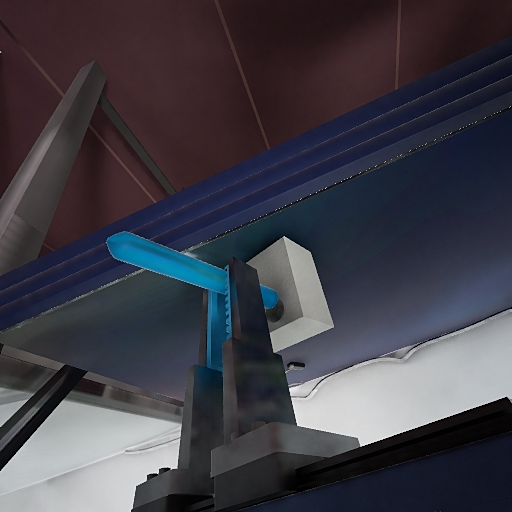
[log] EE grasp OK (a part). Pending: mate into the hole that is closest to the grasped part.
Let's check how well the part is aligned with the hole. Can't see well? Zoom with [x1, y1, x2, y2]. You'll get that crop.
[200, 250, 300, 350]
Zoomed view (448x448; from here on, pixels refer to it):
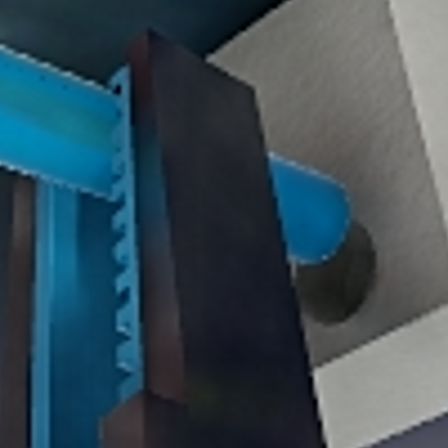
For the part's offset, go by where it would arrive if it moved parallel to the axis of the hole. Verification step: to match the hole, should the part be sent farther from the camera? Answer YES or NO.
NO
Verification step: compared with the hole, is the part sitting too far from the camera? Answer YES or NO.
YES
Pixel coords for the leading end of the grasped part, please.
(317, 220)
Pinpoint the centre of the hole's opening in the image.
(333, 270)
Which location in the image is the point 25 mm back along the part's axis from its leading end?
(181, 171)
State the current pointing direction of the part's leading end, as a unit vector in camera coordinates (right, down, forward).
[0.70, 0.34, 0.63]
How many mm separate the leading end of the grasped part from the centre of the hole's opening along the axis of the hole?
2 mm
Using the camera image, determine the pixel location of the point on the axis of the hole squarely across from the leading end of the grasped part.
(325, 267)
